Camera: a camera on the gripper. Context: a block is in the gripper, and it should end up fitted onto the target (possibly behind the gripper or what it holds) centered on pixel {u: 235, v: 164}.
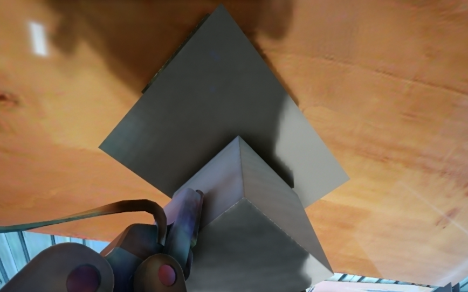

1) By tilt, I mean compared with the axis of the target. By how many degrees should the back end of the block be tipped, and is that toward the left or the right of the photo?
3°, toward the right.
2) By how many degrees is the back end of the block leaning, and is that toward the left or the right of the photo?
3°, toward the left.
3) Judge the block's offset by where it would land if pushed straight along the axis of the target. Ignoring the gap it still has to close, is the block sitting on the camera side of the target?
No
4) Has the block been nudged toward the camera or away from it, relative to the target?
Away from it
